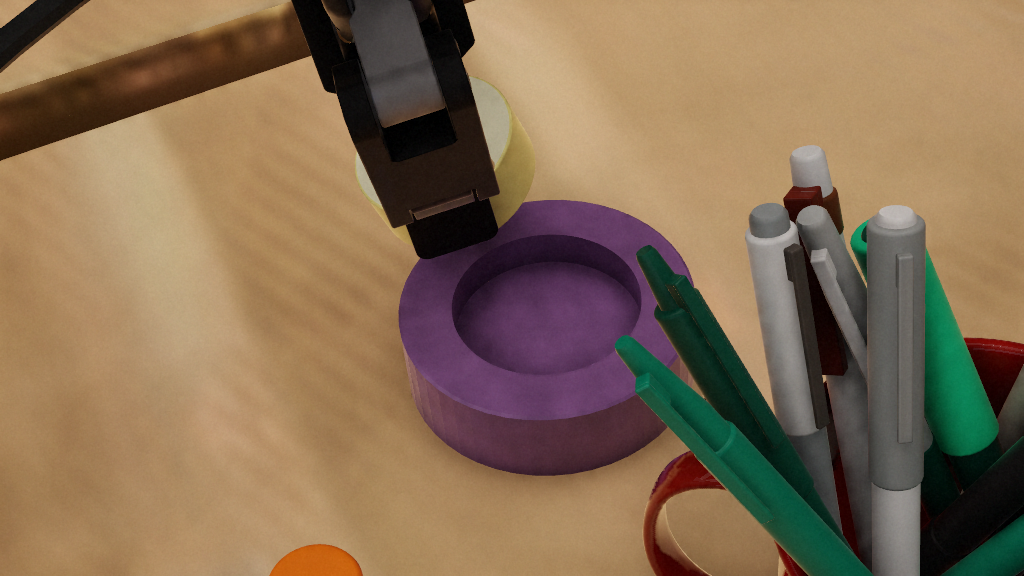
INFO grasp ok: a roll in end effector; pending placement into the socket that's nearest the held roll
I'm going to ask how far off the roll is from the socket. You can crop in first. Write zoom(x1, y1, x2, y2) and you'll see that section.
zoom(250, 30, 750, 530)
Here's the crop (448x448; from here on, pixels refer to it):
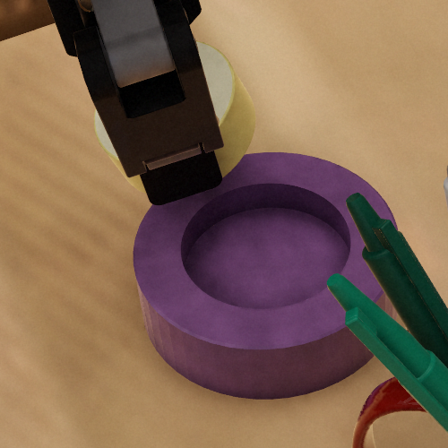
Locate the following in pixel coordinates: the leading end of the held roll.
(186, 135)
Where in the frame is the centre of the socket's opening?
(265, 243)
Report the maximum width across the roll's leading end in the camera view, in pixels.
149 px
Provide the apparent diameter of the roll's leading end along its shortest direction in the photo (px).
110 px
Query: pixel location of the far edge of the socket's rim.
(257, 184)
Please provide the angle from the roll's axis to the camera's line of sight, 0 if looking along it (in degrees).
42°
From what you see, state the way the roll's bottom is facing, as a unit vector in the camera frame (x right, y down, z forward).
[0.36, 0.51, 0.78]
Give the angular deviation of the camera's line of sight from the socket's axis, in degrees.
43°
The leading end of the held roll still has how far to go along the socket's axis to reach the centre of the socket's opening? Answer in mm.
21 mm
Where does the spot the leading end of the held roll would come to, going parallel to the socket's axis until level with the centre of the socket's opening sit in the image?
(193, 184)
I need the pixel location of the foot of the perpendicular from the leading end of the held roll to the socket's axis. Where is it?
(260, 195)
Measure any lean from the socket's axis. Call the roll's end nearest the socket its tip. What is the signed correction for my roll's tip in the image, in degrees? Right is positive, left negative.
-17°
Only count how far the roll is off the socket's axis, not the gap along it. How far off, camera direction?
29 mm too far from the camera.
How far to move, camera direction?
29 mm toward the camera.
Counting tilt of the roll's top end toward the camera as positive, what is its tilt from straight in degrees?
8°
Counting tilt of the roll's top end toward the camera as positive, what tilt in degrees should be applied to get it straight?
-8°
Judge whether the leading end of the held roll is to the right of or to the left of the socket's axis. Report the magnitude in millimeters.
left, 20 mm
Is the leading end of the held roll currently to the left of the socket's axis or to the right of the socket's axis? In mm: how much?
left, 20 mm
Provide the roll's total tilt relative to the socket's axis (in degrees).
19°
